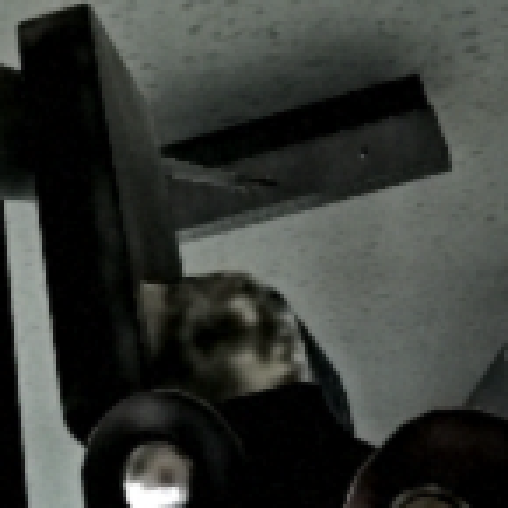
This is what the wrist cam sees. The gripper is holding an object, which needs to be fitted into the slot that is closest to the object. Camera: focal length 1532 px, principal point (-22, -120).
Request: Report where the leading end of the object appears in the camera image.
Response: (261, 186)

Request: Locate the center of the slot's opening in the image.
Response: (250, 183)

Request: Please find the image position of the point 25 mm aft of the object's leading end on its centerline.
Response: (246, 183)

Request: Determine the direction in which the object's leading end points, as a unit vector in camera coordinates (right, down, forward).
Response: [0.30, 0.21, 0.93]

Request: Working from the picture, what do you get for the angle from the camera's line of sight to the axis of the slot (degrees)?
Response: 8.7

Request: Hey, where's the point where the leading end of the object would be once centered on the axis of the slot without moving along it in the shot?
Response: (249, 183)

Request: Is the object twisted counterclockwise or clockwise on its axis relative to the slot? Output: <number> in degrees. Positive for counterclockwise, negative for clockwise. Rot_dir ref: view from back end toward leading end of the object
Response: -6.1

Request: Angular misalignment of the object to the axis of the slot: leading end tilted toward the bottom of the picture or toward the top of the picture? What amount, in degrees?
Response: 3.3° up

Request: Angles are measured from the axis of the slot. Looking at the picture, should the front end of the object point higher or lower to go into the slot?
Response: lower
